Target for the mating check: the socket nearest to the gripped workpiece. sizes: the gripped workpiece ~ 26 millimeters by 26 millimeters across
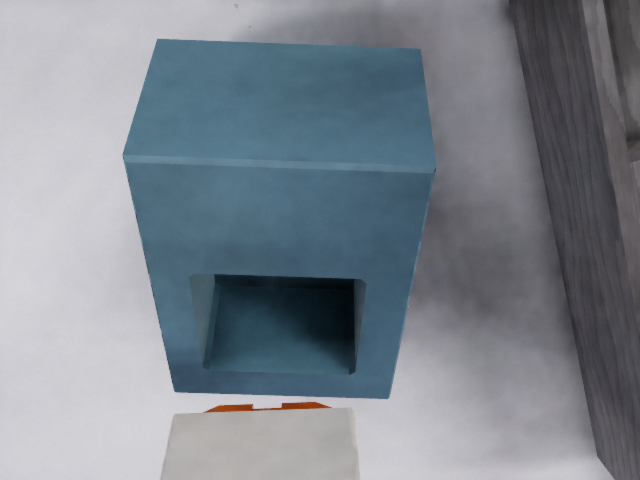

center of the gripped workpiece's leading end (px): [270, 437]
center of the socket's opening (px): [278, 328]
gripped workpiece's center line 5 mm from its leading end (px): [269, 462]
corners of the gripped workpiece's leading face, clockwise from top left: [196, 402], [338, 397], [340, 470], [208, 475]
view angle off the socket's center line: 55 deg
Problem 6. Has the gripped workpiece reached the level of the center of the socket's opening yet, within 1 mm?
no
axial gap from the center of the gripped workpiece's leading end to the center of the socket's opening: 15 mm
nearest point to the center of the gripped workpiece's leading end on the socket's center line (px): [273, 411]
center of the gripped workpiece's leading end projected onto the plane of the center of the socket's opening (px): [276, 357]
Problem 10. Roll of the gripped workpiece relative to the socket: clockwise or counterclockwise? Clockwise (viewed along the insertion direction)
counterclockwise
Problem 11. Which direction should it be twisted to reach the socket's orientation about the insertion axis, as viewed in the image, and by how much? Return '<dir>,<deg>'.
clockwise,4
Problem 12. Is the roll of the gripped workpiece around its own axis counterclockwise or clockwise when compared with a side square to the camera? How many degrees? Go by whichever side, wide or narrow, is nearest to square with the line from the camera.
6 deg counterclockwise
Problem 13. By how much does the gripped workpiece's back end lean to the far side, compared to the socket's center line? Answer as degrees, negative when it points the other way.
-17
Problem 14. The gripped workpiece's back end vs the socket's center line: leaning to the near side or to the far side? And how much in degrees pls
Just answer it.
17 deg to the near side
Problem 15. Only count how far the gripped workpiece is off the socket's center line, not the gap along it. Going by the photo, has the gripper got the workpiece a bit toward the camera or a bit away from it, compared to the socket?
A bit away from the camera, 8 mm.
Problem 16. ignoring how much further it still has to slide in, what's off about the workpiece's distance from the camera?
it's too far
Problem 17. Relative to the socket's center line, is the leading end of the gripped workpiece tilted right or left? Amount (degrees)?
1 deg left
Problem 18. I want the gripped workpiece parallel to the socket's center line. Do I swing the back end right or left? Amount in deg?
1 deg left
